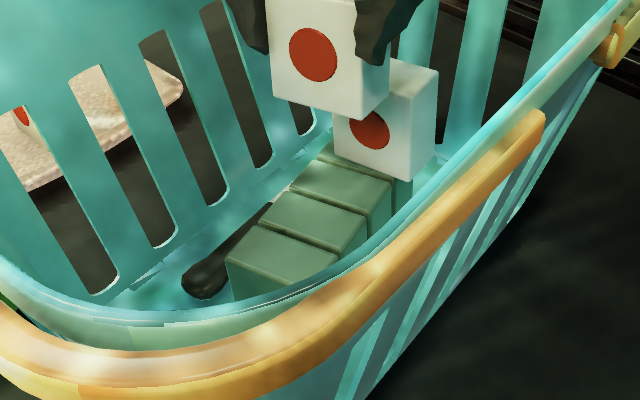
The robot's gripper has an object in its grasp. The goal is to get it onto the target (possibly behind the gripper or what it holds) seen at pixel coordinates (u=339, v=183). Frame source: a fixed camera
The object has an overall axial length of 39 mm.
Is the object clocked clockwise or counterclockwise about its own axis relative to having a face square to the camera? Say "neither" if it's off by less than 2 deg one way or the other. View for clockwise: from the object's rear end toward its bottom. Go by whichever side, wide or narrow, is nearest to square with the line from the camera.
clockwise
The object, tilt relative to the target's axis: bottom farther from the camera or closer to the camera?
closer
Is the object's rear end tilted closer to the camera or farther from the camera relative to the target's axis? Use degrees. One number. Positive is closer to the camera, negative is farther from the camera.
-4
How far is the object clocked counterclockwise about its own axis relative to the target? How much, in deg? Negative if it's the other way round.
-1
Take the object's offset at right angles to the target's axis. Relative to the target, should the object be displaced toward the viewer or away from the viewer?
Away from the viewer
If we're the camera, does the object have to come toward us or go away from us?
away from us
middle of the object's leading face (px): [330, 96]
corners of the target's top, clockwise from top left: [312, 157], [392, 181], [369, 213], [286, 185]
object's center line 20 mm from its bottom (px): [329, 41]
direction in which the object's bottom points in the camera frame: [0.03, 0.79, 0.61]
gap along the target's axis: 40.8 mm
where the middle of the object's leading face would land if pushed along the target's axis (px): [336, 186]
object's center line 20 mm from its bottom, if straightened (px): [327, 44]
